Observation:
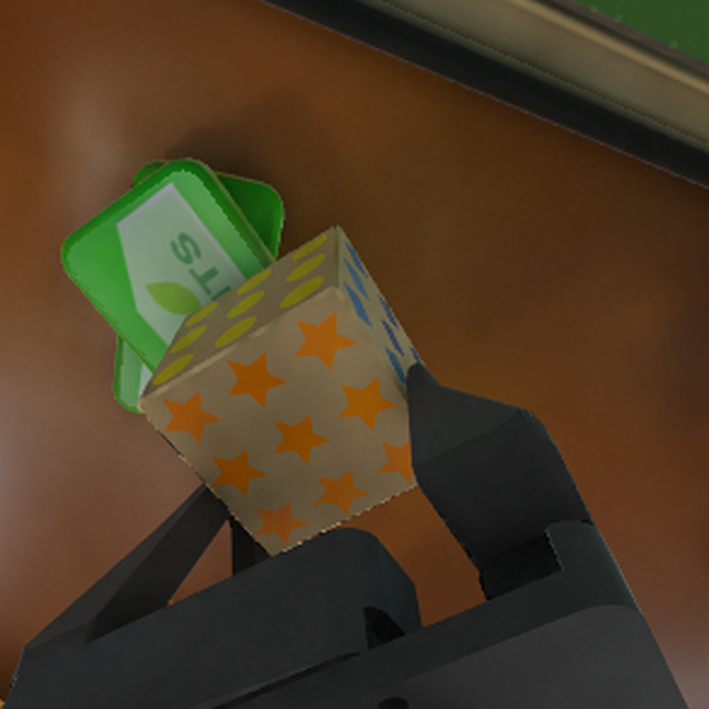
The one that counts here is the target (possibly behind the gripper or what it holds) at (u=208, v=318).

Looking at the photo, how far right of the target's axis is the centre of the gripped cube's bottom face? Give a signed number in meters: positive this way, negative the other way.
0.0305
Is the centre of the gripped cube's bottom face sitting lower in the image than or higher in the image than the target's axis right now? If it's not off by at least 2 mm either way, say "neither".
lower
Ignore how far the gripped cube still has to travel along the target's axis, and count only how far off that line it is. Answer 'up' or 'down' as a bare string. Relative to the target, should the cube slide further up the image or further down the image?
up
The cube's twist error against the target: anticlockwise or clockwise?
The twist error is clockwise.
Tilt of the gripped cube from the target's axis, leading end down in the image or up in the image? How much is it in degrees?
up, 7.8 degrees
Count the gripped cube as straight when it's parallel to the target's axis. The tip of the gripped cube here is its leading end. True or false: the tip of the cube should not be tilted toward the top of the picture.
True
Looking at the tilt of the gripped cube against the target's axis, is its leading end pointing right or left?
right
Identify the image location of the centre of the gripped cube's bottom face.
(310, 346)
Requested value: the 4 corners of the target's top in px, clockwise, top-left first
(47, 252), (188, 149), (350, 376), (225, 460)
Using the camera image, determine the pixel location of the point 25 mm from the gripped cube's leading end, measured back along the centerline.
(305, 382)
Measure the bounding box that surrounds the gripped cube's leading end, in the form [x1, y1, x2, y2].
[182, 222, 430, 449]
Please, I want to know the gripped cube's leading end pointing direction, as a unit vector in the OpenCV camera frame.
[-0.03, -0.50, 0.87]
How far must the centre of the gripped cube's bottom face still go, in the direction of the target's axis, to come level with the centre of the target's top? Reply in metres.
Unclear from nearly end-on: roughly 0.0040 to 0.0270 m. A side view would settle it.
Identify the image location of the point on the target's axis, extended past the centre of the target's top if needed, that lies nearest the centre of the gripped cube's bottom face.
(205, 327)
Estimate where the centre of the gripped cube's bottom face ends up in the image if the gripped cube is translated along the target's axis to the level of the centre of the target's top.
(308, 337)
